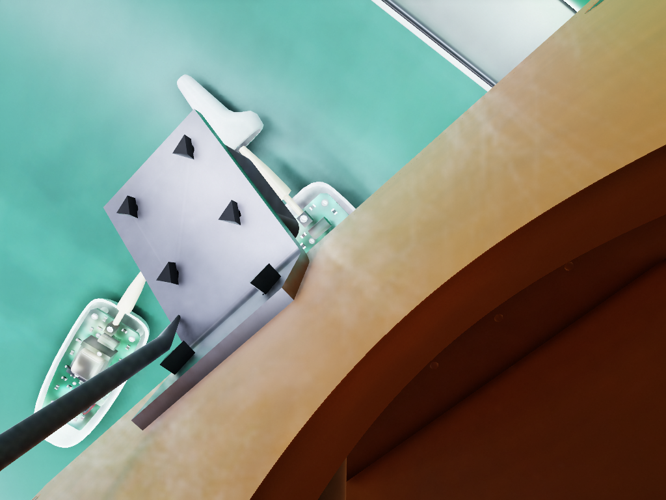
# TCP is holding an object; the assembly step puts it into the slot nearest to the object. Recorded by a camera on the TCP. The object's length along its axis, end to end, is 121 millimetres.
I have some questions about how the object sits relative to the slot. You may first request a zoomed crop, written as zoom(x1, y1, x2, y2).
zoom(190, 90, 310, 210)
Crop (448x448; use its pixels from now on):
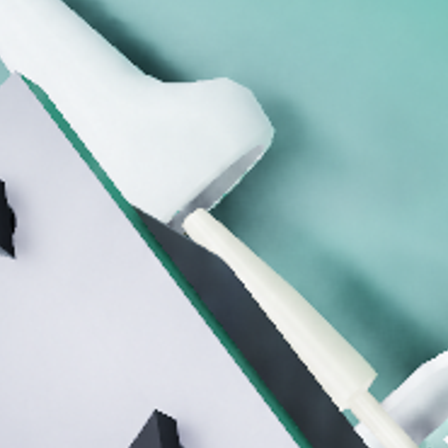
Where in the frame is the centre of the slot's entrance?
(191, 212)
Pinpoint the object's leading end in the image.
(192, 216)
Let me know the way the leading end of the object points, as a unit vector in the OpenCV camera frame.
[-0.67, -0.73, -0.14]
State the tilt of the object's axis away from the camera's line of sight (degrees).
78 degrees
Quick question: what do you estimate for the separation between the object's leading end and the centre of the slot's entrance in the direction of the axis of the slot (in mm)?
2.4 mm
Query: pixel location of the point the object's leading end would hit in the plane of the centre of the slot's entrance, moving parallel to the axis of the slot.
(176, 198)
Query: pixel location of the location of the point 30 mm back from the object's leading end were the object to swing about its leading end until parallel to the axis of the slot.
(385, 437)
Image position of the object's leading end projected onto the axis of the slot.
(206, 229)
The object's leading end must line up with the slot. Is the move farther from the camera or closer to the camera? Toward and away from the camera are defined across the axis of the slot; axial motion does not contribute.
farther
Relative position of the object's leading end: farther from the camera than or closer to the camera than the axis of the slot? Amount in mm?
closer, 9.9 mm
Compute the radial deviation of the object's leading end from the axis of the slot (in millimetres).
9.9 mm
